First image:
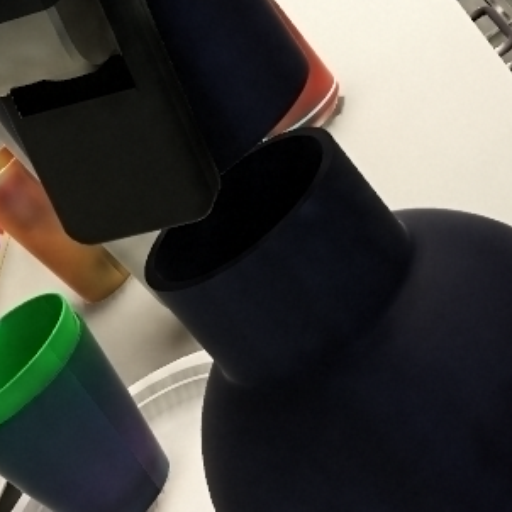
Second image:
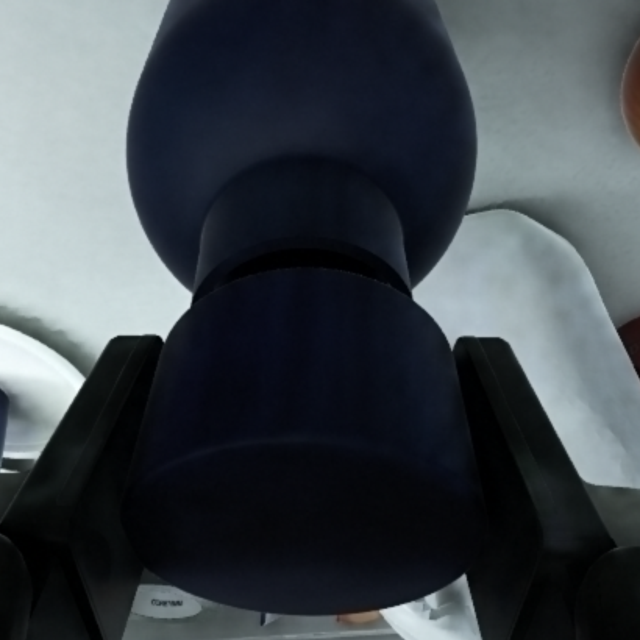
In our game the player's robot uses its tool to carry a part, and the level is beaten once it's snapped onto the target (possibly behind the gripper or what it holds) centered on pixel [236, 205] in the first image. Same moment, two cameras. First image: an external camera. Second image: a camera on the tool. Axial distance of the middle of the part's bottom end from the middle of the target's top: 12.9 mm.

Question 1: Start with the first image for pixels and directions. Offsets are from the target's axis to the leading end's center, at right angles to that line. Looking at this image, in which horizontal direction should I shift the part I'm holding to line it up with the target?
To the left.
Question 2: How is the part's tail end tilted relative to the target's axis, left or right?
Right
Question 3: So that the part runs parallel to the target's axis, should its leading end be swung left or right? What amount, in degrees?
4° right
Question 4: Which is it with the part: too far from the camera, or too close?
Too close to the camera, 1.2 mm.
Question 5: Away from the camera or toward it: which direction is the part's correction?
Away from the camera.
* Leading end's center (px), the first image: (192, 140)
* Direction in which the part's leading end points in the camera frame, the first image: [0.55, 0.78, 0.28]
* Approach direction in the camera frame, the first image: [0.61, 0.74, 0.28]
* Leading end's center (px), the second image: (305, 385)
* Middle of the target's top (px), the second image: (301, 331)
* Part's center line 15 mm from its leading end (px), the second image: (302, 470)
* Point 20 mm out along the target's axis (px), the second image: (302, 431)
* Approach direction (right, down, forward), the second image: [0.02, -0.79, 0.61]
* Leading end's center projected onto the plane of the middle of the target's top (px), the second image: (304, 323)
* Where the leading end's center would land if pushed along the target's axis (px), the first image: (244, 202)
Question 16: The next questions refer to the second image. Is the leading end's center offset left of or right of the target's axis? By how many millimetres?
0.4 mm right
